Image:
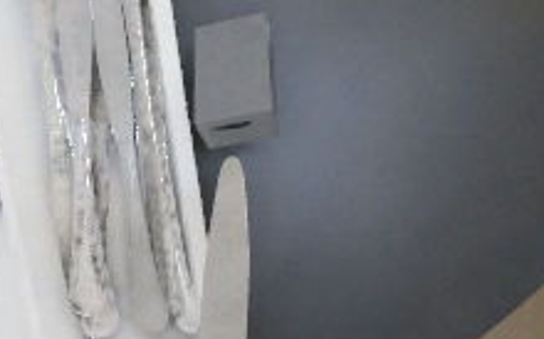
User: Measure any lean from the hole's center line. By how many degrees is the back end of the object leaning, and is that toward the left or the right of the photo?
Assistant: 3°, toward the left.
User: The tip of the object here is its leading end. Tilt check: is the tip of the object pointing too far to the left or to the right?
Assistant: right
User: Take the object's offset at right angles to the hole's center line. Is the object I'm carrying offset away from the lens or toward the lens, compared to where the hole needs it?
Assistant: It's offset toward the lens.
